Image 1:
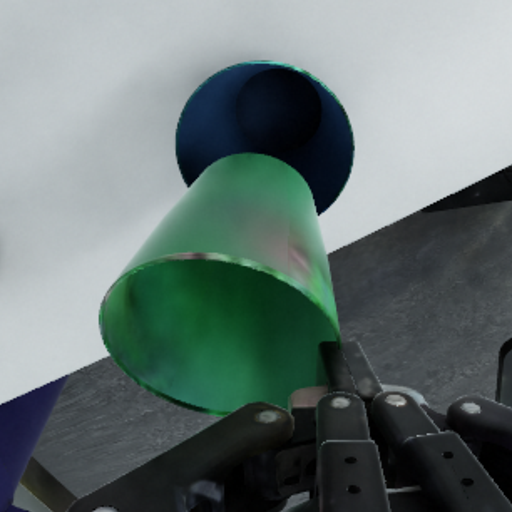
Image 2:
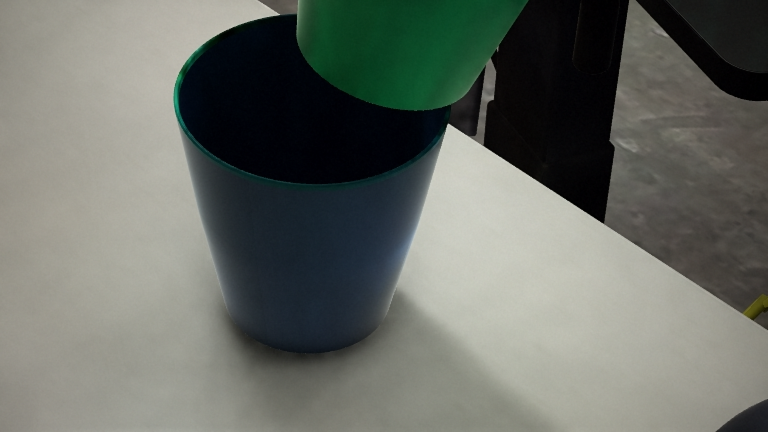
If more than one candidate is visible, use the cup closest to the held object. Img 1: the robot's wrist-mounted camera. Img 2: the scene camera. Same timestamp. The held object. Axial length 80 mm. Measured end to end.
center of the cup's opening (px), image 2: (312, 95)
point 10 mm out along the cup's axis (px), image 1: (261, 157)
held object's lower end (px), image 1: (253, 205)
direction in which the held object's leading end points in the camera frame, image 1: [0.16, -0.65, 0.74]
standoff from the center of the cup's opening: 15.0 mm
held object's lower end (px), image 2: (386, 52)
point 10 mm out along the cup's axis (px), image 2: (313, 67)
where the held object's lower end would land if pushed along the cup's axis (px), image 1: (256, 192)
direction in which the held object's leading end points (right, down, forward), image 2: [-0.26, 0.74, 0.62]
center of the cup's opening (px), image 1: (263, 150)
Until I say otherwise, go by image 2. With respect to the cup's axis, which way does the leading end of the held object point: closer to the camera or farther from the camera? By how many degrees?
2.2 degrees closer
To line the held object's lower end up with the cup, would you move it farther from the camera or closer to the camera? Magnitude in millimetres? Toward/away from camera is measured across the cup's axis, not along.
2.2 mm closer
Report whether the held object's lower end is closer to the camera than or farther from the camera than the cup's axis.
farther
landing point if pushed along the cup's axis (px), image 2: (383, 93)
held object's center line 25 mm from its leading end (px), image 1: (244, 242)
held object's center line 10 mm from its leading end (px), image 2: (395, 23)
